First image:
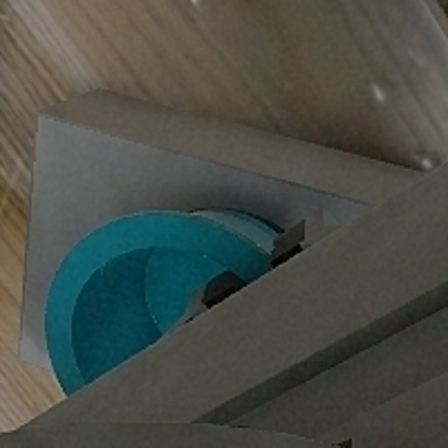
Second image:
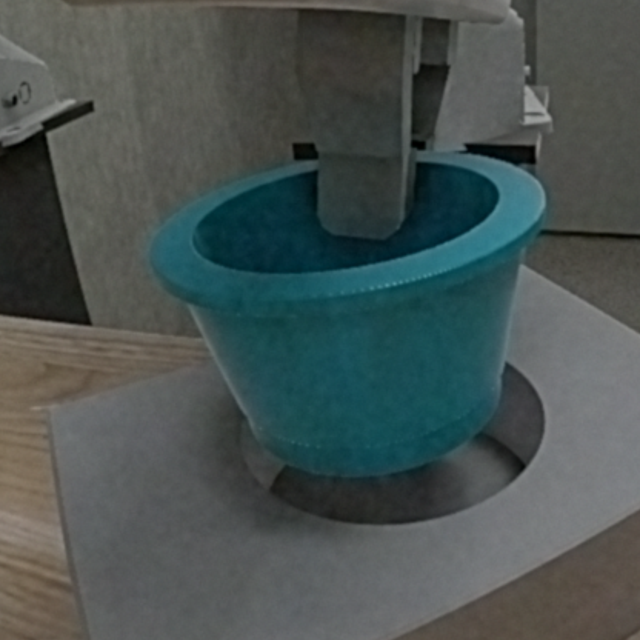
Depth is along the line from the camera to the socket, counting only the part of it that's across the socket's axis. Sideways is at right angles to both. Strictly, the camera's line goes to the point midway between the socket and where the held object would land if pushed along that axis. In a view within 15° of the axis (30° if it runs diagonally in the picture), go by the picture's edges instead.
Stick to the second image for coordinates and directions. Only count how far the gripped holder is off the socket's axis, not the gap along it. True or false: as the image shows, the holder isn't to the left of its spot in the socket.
False
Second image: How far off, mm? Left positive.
3 mm
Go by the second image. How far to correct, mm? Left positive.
-3 mm
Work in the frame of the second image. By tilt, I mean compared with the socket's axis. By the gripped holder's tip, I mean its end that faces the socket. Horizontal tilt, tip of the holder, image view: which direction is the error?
Right
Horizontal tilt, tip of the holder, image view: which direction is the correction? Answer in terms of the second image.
Left
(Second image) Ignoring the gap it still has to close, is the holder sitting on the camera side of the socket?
No
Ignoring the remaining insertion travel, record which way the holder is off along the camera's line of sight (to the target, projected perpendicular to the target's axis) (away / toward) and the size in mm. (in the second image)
Away, 4 mm
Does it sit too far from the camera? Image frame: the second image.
Yes.
